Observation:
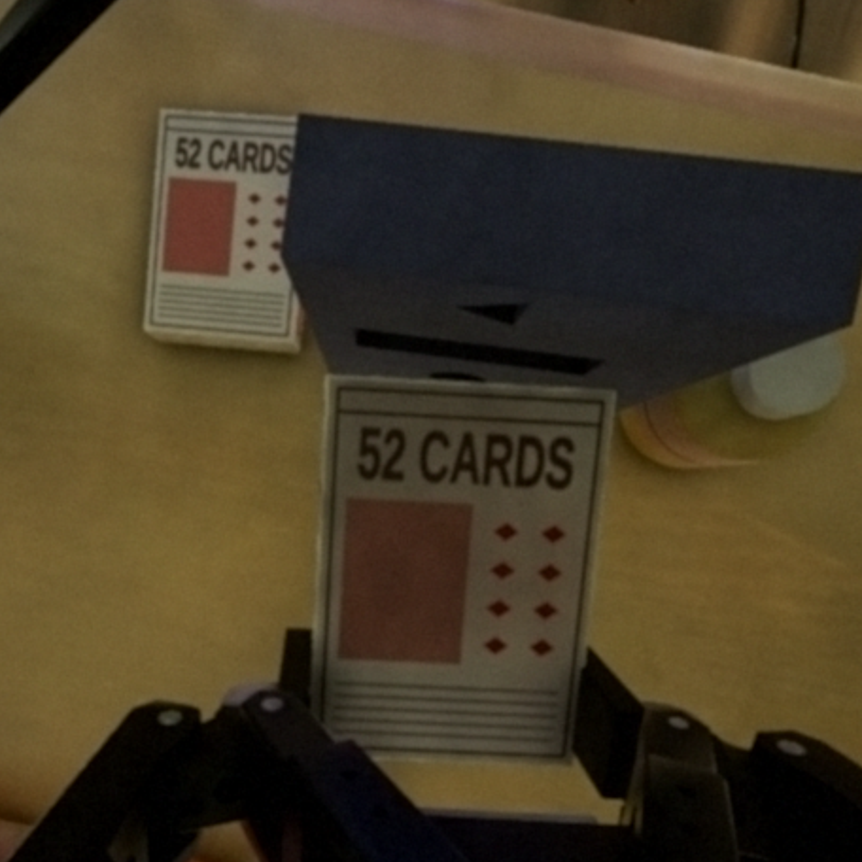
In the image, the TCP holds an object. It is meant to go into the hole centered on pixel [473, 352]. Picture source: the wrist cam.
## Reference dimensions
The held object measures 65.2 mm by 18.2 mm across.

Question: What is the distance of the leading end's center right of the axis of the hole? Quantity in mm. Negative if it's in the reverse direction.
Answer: -1

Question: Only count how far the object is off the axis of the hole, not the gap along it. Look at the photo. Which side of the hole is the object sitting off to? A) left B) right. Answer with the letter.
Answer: A

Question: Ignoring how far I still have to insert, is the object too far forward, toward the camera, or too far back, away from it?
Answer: It's too far forward.

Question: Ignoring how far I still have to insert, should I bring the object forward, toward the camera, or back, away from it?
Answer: I should bring it back.

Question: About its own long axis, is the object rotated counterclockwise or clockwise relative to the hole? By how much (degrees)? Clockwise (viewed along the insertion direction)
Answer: 5 degrees clockwise

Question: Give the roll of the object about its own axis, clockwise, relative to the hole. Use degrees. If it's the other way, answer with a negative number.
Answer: 5

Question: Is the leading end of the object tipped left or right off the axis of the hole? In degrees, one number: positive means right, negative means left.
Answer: -5

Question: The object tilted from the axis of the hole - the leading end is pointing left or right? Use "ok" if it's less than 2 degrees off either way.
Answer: left

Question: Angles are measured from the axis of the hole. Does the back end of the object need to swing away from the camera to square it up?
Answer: No

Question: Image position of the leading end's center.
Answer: (463, 386)

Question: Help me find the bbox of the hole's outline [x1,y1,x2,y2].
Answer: [353, 328, 608, 375]

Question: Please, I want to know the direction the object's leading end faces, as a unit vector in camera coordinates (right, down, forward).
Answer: [0.05, -0.99, -0.15]

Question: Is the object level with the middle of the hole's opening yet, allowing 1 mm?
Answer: no

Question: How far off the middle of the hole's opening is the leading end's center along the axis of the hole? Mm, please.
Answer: 15 mm

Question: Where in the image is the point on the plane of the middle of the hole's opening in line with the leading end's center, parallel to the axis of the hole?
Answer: (473, 323)
